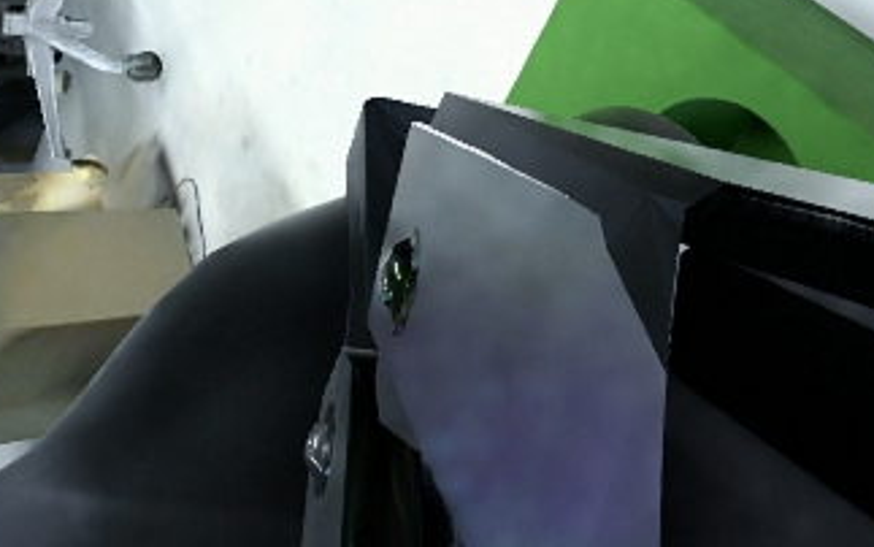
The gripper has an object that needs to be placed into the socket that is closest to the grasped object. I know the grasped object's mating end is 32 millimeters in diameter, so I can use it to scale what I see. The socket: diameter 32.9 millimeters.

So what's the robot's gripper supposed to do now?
Tilt the object's tail end 13.3 degrees toward the top of the picture and 8.8 degrees further from the camera, pivoting on its leading end. Move the object 0.6 mm toward the top of the picture. Then guide it straight in.
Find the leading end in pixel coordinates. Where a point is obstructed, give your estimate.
(633, 214)
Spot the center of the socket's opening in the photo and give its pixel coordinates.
(707, 205)
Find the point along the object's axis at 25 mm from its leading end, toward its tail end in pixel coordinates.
(535, 271)
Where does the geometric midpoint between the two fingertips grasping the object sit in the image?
(410, 271)
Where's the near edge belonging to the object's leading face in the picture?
(740, 202)
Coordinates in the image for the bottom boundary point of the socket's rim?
(724, 317)
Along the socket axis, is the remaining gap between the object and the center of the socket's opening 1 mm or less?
no
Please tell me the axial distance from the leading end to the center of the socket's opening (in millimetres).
18.2 mm
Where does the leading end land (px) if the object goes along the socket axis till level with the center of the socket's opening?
(710, 208)
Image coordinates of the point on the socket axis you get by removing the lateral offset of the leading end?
(631, 210)
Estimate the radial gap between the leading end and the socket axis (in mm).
0.6 mm
